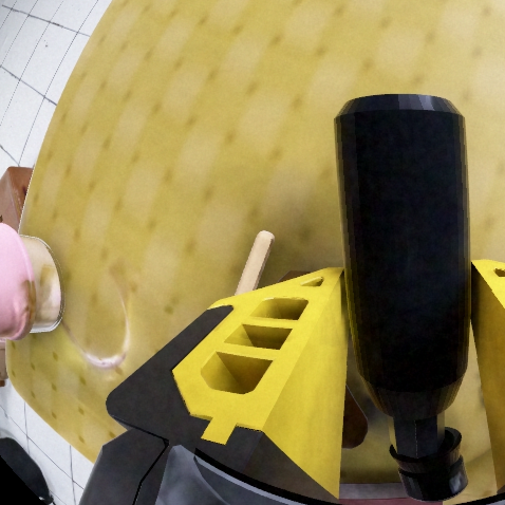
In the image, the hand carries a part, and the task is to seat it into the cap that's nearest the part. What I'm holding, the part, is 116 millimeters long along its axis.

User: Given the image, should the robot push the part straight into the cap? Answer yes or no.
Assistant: No. Tilt the part's back end 7.4 degrees to the left and 14.3 degrees away from the viewer, pivoting on its leading end. Move the part 2.5 mm to the right and 1.5 mm away from the viewer. Then slide it straight in.
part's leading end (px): [417, 440]
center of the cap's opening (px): [425, 443]
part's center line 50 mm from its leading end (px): [412, 329]
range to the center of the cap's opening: 14.2 cm
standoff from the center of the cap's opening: 3.8 mm
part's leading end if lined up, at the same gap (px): [423, 436]
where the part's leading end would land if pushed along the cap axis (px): [419, 447]
